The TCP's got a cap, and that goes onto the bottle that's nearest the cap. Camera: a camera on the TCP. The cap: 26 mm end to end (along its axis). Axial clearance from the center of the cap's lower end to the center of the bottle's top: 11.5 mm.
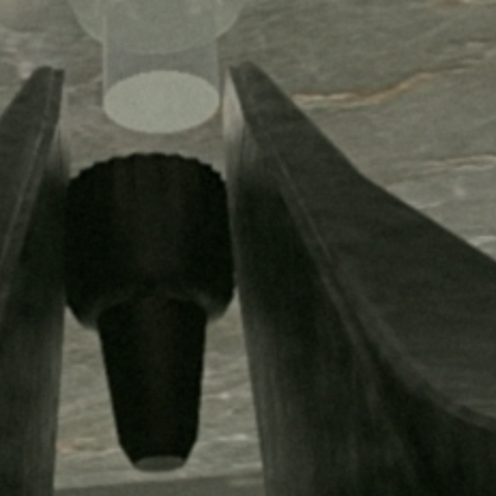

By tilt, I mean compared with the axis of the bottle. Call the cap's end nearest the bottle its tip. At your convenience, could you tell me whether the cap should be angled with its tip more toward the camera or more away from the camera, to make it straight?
Away
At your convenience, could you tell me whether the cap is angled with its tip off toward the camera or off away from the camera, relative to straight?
Toward
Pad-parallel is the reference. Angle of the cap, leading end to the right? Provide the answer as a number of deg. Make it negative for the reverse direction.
-1
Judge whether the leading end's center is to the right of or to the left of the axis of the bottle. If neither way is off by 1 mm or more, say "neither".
left
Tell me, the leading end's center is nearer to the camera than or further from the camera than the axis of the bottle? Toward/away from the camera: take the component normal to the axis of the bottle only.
nearer
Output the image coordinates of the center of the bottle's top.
(161, 102)
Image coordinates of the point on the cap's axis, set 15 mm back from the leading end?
(153, 344)
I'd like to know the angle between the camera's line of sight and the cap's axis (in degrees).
64
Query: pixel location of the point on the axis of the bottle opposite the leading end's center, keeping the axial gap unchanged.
(165, 206)
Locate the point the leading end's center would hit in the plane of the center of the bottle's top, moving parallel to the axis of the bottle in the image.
(142, 85)
